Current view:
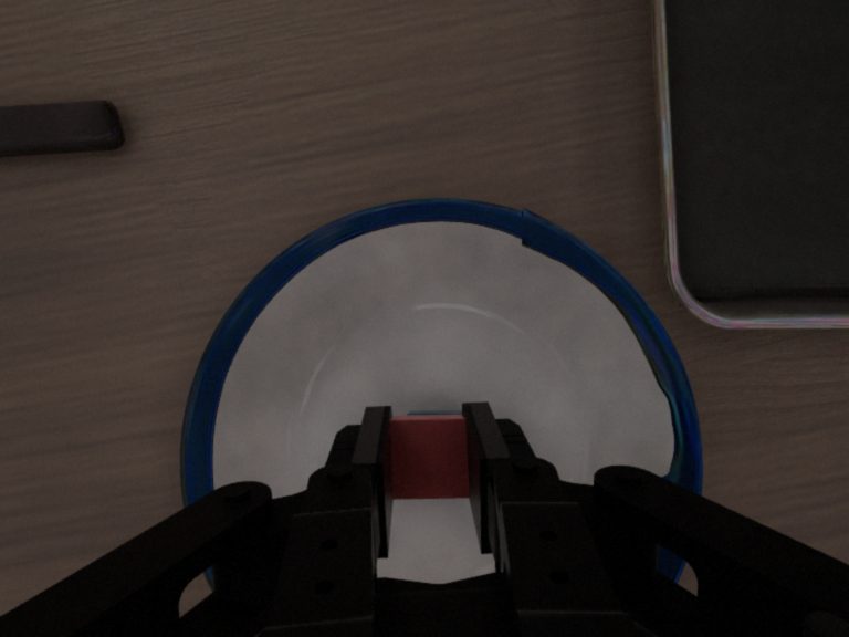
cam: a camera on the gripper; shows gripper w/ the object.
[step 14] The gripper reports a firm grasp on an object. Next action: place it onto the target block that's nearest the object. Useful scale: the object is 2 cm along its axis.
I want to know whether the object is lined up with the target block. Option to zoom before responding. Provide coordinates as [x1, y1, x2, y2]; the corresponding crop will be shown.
[360, 350, 520, 510]
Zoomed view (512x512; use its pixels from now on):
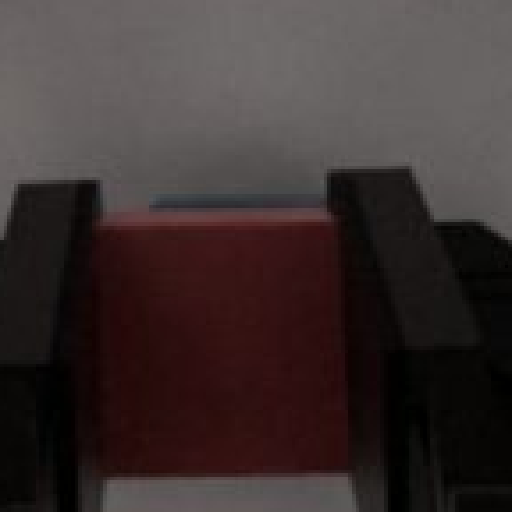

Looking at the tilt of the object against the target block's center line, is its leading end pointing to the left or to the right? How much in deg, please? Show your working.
Leading end at (219, 318)
20 mm back along its center line: (220, 349)
If it were straight, that would be at (217, 348)
The difference has a component of 3.2 px to the right
At about 12.6 px/mm, that's 3.2 / 12.6 = 0.3 mm
Its tail end leans asin(0.3 / 20) = 1° that way, so its leading end points to the left
Answer: Left, 1°

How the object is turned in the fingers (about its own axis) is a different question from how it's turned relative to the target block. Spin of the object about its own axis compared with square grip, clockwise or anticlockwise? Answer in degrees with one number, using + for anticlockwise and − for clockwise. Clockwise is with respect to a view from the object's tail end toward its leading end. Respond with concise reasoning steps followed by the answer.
Across its leading end, its midline runs from (106, 320) to (331, 316)
Square in the fingers, that would run from (106, 323) to (331, 314)
So it's rolled about 1° clockwise
Answer: -1

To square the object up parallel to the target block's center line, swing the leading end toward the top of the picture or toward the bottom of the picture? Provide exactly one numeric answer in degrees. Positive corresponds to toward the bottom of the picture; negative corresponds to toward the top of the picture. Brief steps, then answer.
Leading end at (219, 318)
20 mm back along its center line: (220, 349)
If it were straight, that would be at (217, 348)
The difference has a component of 0.5 px toward the bottom of the picture
At about 12.78 px/mm, that's 0.5 / 12.78 = 0.0 mm
Its tail end leans asin(0.0 / 20) = 0° that way
Answer: 0

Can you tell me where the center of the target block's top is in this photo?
(259, 317)

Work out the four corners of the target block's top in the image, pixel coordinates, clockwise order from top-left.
(147, 205), (369, 204), (373, 431), (147, 432)

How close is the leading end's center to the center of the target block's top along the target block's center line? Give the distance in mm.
Hard to tell when looking along the axis: probably 0 to 12 mm. A look from the side would settle it.

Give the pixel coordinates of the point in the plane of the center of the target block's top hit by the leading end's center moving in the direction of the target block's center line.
(219, 316)
